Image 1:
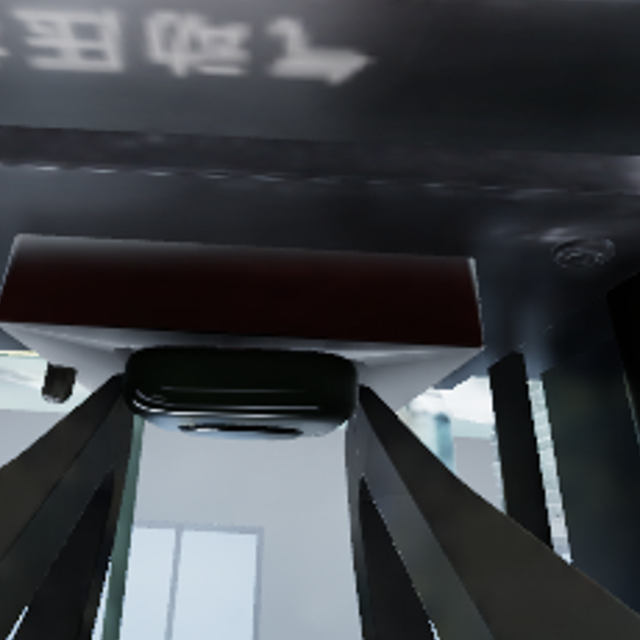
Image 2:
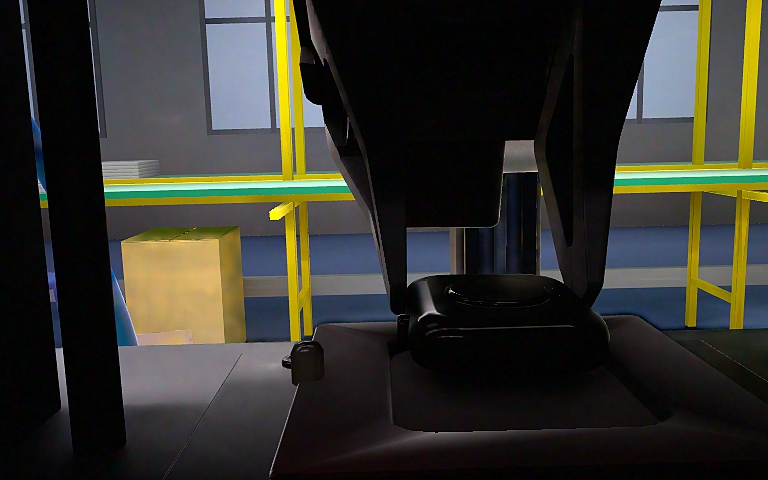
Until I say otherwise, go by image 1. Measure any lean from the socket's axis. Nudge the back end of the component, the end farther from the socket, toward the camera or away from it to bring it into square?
Toward the camera
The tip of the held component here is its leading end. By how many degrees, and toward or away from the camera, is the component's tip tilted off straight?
2 degrees, toward the camera.
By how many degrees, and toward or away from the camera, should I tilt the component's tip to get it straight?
2 degrees, away from the camera.
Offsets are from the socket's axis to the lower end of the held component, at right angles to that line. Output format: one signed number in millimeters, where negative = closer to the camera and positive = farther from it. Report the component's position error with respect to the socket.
-16.9
